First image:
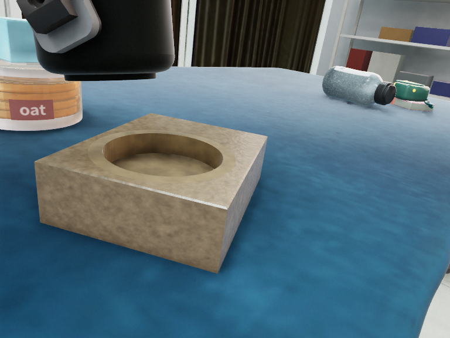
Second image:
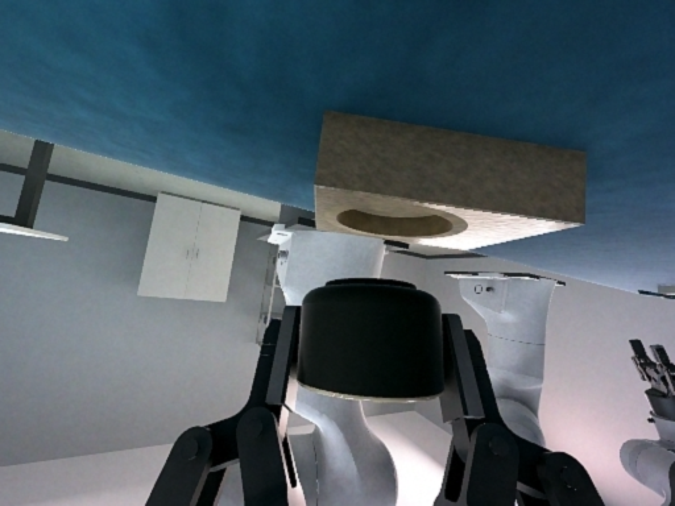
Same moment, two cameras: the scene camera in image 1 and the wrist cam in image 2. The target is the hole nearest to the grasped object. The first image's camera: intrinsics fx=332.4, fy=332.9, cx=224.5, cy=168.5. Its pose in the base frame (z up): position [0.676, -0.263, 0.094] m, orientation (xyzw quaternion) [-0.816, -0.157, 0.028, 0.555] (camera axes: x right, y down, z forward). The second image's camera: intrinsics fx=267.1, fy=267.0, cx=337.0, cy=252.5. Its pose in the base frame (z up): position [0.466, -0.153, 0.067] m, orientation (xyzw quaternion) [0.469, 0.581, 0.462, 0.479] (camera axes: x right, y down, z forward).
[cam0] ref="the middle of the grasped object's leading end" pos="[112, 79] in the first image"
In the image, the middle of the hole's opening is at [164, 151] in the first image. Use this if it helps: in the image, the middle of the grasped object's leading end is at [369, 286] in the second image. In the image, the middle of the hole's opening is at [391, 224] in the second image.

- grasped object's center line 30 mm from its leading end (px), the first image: [104, 8]
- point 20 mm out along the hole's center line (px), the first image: [167, 114]
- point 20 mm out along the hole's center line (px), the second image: [388, 260]
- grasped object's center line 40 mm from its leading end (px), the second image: [367, 384]
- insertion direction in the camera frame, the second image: [0.12, -0.99, 0.11]
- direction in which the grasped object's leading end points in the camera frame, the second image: [0.05, -0.96, 0.27]
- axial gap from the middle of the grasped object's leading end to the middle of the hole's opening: 34.8 mm
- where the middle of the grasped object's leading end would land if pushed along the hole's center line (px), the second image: [378, 210]
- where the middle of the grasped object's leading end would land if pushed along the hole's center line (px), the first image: [112, 149]
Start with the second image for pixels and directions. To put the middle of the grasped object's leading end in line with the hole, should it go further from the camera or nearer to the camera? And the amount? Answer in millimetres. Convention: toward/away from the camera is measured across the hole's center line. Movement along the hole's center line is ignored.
further, 25.1 mm
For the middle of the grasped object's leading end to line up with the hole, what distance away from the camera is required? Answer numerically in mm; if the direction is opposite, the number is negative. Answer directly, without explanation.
25.1
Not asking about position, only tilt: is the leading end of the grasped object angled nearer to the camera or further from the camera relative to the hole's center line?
further
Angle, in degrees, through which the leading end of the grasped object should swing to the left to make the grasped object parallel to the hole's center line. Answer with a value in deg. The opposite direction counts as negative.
-5
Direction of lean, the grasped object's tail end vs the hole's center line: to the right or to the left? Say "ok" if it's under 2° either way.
right
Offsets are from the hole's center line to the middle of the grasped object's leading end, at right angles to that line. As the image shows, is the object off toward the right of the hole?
No
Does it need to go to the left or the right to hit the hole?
right
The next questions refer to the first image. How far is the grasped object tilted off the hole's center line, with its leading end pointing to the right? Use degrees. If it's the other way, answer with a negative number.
7
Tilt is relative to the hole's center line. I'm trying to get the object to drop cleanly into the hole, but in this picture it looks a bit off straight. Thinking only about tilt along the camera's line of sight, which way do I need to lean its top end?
Toward the camera
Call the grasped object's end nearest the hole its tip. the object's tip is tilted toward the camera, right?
yes
